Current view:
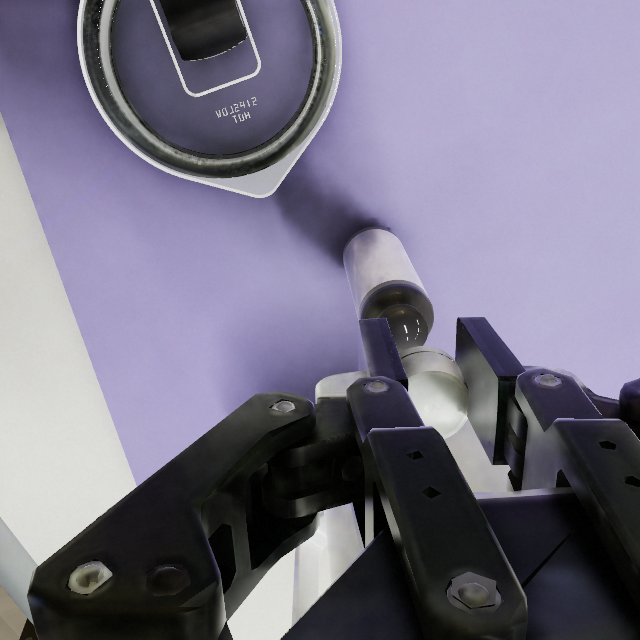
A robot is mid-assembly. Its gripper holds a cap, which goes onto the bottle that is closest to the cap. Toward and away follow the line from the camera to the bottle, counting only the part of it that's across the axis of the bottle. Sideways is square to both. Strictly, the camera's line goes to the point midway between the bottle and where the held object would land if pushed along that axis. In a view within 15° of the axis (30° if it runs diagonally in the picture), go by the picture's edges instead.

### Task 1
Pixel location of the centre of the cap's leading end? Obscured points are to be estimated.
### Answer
(420, 381)
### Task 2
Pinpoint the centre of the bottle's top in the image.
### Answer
(402, 333)
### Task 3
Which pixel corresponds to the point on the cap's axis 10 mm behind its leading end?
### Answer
(427, 401)
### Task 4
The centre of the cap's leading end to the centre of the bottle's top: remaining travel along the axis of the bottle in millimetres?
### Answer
30.2 mm
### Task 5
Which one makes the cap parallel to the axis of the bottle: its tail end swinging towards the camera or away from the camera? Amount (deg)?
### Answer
3.7° away
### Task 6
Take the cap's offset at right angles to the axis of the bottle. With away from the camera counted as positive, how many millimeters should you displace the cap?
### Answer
1.7 mm
